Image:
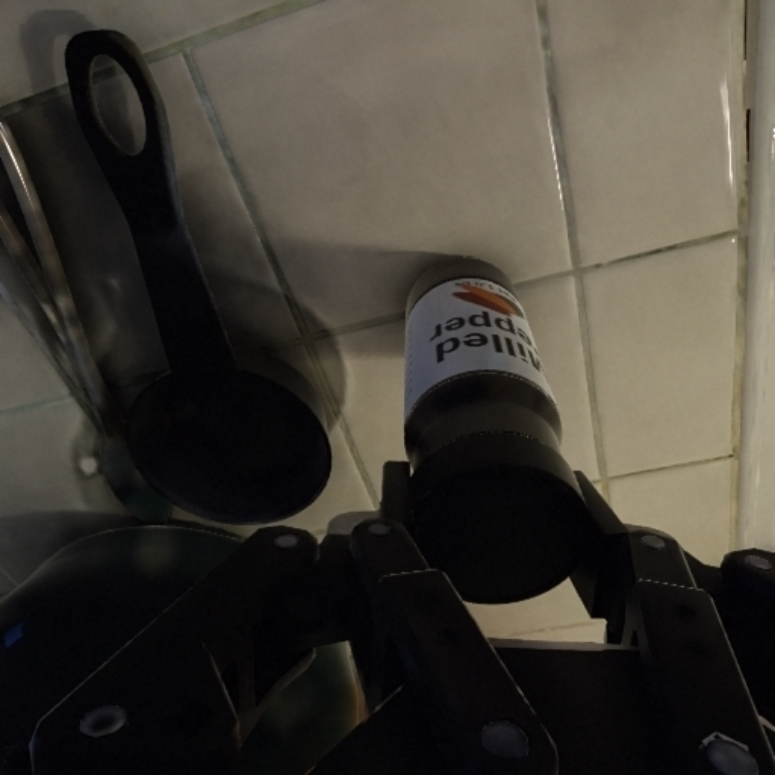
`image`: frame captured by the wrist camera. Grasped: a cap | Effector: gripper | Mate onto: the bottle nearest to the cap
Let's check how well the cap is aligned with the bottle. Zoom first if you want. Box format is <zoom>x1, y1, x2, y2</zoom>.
<zoom>380, 390, 670, 680</zoom>
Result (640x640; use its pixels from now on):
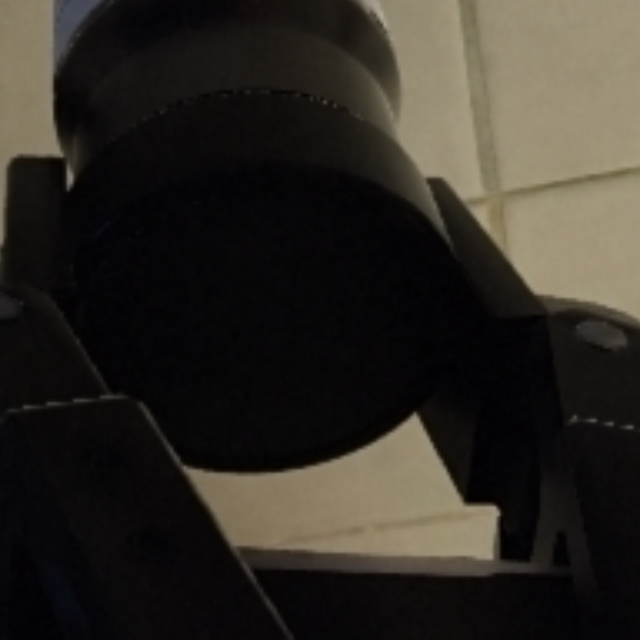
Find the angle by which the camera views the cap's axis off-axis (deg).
41.2
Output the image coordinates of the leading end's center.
(242, 249)
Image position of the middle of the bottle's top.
(243, 223)
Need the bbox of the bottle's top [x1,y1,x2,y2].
[73, 88, 416, 341]
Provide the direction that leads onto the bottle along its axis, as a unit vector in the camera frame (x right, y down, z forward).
[0.03, -0.56, 0.83]
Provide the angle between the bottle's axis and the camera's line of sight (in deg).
44.1
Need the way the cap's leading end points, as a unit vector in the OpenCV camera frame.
[0.03, -0.49, 0.87]
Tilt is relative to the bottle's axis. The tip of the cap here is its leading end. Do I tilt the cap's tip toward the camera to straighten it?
Yes.
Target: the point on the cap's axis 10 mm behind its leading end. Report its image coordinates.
(253, 310)
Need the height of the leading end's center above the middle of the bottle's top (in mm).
1.7
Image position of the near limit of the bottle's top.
(222, 89)
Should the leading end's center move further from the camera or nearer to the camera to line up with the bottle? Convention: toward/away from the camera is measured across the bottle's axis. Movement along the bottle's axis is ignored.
Nearer
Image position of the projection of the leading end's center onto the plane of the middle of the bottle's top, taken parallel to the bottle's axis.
(241, 239)
